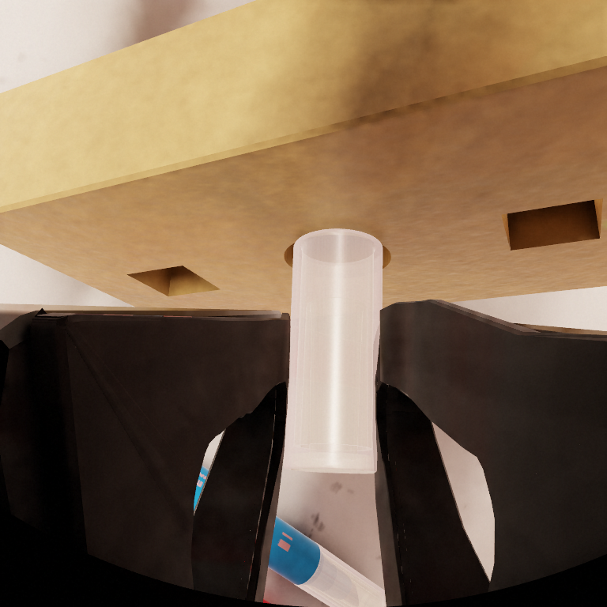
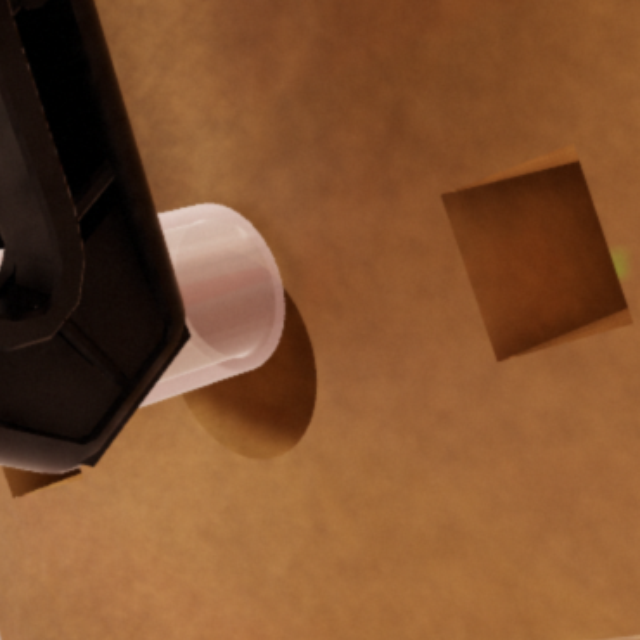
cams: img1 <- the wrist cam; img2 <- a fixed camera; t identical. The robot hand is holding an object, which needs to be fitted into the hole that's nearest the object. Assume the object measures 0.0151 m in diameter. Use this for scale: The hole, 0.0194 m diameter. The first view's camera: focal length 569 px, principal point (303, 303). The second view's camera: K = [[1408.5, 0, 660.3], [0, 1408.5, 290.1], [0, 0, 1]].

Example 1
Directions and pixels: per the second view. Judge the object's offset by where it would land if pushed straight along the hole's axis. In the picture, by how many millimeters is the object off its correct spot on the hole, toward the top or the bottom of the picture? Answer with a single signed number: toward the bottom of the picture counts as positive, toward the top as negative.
-6 mm

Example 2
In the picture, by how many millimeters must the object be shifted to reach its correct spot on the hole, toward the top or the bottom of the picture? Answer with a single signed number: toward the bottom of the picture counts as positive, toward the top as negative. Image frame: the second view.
+6 mm

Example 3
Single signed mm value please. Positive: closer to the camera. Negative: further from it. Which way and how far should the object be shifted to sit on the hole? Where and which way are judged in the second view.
-2
